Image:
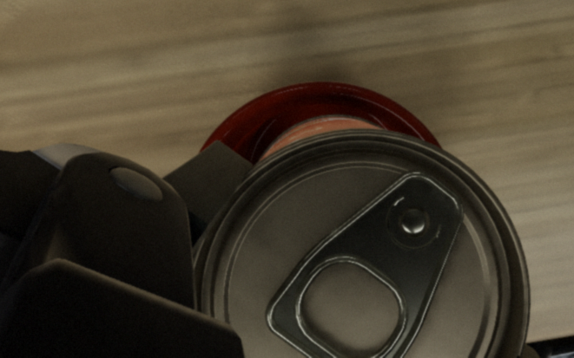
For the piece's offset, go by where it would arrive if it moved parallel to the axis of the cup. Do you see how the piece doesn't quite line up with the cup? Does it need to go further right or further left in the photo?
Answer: It needs to go further left.
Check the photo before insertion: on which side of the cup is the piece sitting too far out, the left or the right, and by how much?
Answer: The right, 3.8 mm
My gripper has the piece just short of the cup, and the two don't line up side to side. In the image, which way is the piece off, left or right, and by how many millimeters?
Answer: Right, 3.8 mm
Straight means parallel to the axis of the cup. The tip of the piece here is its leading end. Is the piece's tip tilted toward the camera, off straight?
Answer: No.
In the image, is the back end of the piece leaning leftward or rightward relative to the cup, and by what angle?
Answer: Rightward, 3°
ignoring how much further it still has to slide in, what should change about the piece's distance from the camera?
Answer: make it farther
